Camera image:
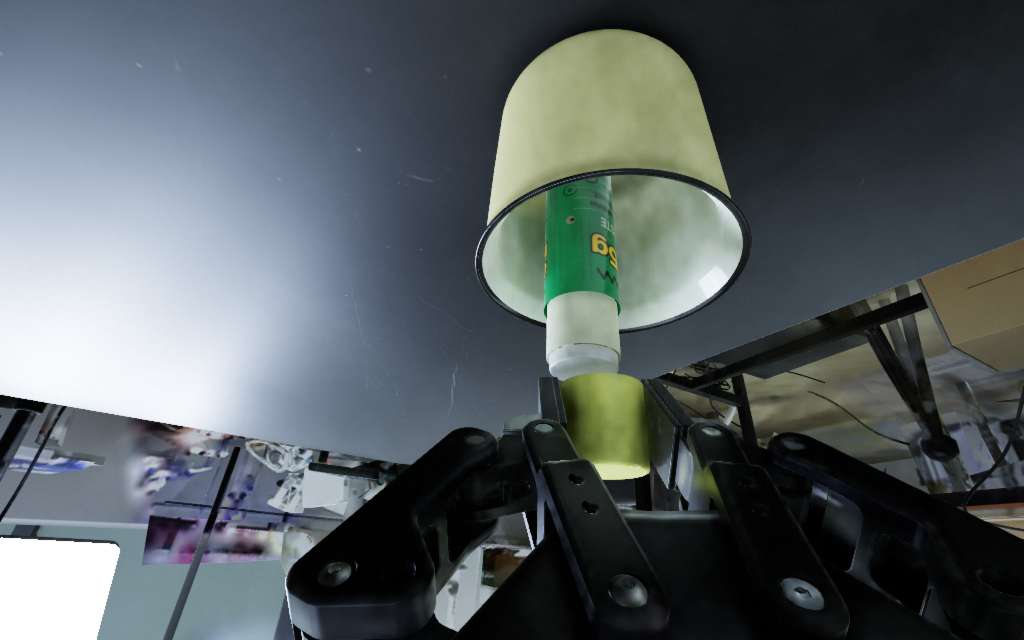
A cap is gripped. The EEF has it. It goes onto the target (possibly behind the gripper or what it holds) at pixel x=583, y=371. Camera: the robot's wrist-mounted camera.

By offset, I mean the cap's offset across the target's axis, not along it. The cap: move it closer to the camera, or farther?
Closer
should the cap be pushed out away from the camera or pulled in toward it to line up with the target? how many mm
pulled in toward the camera, 5 mm
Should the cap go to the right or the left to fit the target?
It should go to the left.
